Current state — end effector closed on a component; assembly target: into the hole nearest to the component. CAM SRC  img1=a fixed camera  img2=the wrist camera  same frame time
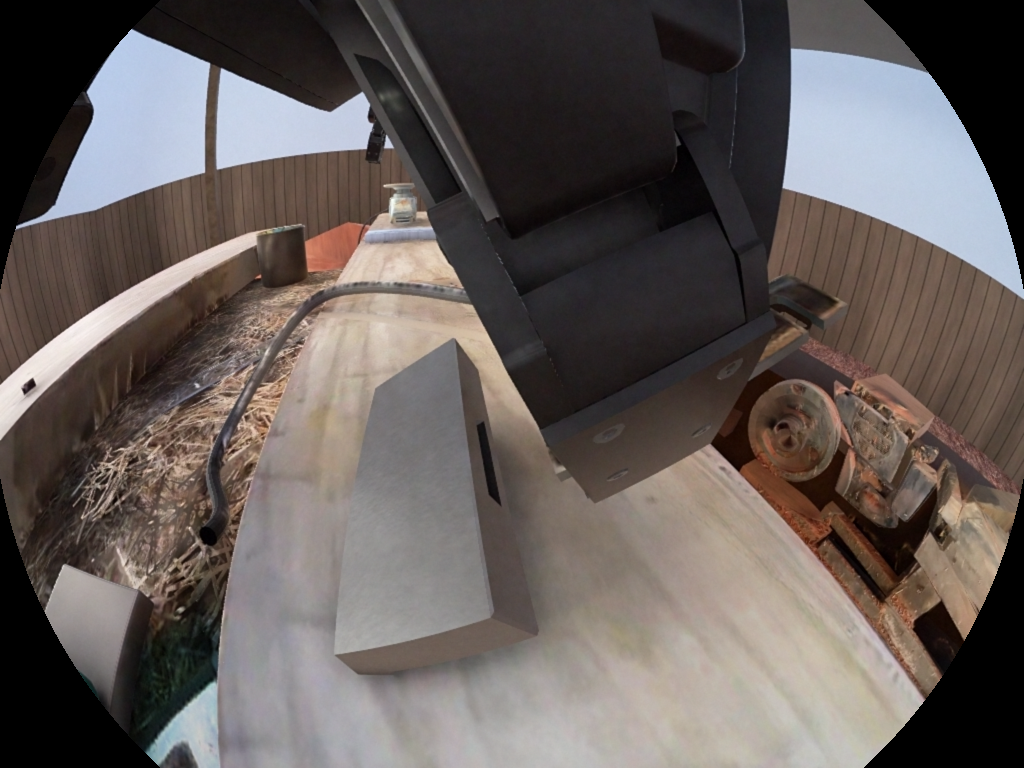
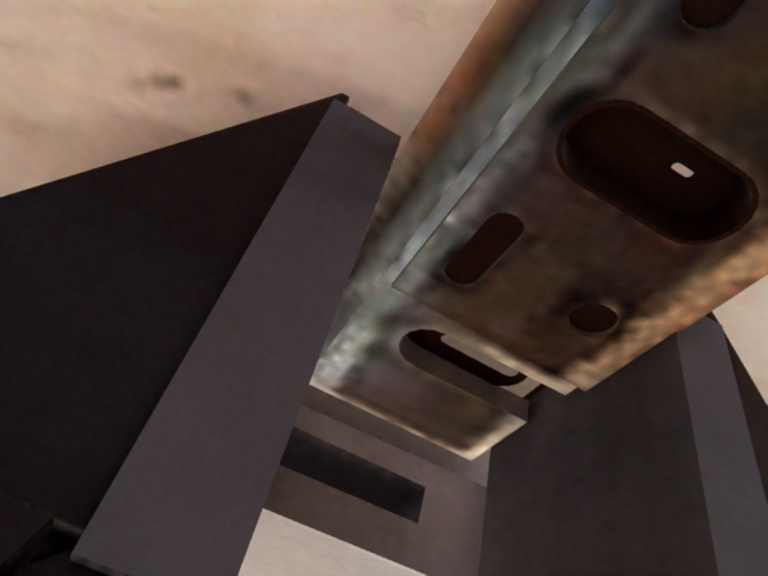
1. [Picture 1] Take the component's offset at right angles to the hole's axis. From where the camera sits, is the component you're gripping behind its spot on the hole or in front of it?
Behind

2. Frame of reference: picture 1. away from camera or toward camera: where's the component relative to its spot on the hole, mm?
away from camera, 1 mm

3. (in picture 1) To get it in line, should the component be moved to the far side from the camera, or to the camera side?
To the camera side, 1 mm.

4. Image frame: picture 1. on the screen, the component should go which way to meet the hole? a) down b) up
b

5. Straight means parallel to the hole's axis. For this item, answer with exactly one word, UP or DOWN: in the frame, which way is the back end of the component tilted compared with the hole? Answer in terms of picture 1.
DOWN

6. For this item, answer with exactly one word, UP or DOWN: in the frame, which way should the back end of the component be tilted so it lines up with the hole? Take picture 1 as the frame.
UP
